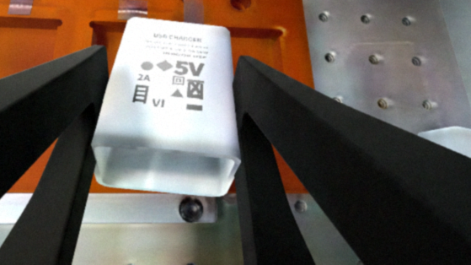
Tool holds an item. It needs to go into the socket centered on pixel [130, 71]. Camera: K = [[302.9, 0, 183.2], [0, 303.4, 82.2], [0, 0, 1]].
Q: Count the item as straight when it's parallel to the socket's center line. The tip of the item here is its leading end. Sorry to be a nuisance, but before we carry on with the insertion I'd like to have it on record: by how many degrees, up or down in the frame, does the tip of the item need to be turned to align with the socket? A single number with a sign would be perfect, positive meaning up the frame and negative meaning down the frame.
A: +23°
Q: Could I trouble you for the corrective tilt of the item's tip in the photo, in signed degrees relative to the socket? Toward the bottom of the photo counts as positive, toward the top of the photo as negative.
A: -23°
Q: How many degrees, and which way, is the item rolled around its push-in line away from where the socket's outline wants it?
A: 5° clockwise.
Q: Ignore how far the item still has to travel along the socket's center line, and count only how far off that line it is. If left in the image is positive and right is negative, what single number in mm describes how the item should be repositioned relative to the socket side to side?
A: +15.9 mm
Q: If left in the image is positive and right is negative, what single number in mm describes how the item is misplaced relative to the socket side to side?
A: -15.9 mm
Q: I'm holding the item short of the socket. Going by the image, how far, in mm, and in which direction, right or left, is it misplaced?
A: 15.9 mm, right
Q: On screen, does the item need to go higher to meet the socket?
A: Yes
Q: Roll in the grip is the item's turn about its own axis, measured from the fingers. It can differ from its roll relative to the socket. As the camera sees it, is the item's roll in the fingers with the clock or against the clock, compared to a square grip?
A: with the clock
